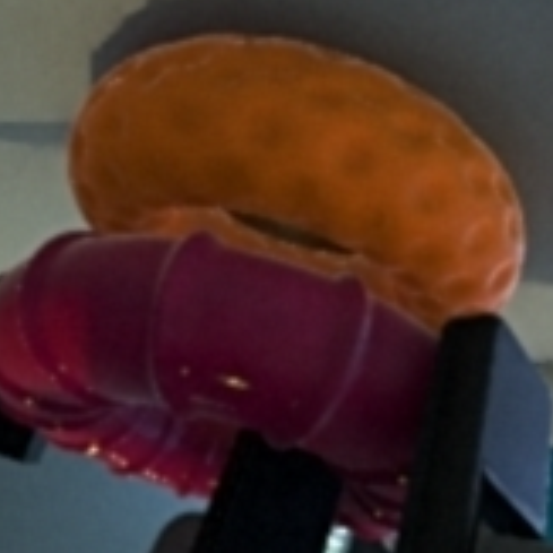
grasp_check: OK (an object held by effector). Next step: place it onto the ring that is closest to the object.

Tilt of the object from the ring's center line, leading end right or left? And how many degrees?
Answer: 0°

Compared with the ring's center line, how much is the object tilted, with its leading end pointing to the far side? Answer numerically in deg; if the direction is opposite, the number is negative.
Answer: +12

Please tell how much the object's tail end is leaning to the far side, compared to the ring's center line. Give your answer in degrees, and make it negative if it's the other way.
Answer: -12

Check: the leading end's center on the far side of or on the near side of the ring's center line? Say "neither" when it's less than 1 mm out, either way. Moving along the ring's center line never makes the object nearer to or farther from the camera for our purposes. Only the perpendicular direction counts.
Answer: far side

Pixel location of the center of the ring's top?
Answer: (271, 290)

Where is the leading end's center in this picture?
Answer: (256, 361)

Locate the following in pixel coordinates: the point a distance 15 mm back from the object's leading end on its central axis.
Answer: (234, 431)

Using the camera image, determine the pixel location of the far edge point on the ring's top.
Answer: (258, 335)

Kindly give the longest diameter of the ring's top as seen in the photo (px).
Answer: 396 px

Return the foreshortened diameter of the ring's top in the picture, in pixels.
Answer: 138 px

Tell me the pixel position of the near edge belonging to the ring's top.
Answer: (298, 200)

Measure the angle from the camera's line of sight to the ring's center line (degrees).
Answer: 71°

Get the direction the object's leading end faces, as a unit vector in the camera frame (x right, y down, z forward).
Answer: [0.25, -0.87, 0.42]

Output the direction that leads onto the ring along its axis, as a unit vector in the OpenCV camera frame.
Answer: [0.29, -0.93, 0.22]

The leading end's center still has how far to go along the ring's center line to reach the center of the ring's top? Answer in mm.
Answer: 14.1 mm
